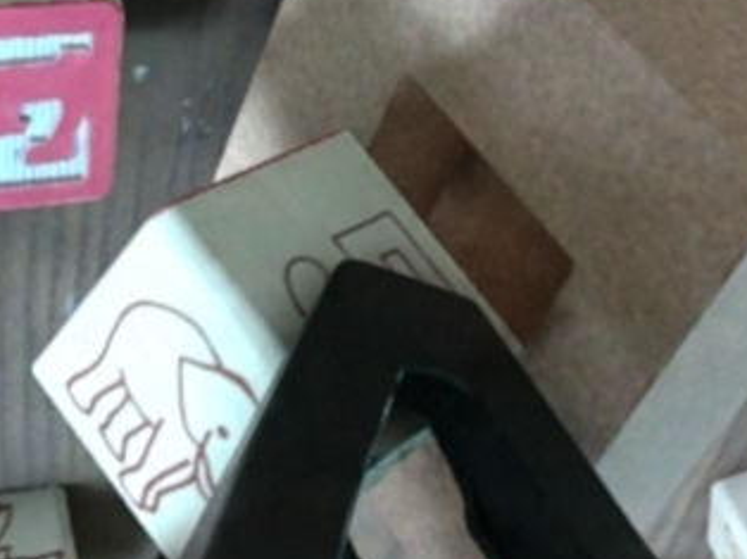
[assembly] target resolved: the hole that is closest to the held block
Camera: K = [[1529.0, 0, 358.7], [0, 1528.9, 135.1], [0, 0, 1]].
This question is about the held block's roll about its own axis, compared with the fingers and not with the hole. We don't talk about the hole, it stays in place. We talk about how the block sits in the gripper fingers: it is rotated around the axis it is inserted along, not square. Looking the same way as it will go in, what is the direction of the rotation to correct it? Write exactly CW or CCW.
CCW

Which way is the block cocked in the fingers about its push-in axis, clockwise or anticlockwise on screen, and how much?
clockwise, 7°

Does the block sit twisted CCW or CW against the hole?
It sits twisted 12° CW.

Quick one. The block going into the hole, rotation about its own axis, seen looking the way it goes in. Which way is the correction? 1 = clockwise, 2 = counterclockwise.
2

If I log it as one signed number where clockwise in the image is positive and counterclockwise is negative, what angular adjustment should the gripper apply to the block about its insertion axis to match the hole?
-12°

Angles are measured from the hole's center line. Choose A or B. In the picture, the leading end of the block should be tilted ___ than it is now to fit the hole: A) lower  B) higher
A

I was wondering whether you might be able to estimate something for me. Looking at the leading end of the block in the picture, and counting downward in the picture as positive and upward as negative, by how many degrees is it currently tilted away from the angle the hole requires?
-9°

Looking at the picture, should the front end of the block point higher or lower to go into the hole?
lower

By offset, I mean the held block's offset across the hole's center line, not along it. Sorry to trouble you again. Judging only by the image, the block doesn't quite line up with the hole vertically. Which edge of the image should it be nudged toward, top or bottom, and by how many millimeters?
Top, 3 mm

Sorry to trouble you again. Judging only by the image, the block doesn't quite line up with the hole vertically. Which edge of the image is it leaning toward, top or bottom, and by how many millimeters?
Bottom, 3 mm

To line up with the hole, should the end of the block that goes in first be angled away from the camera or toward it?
toward

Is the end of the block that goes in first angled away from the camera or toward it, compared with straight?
away
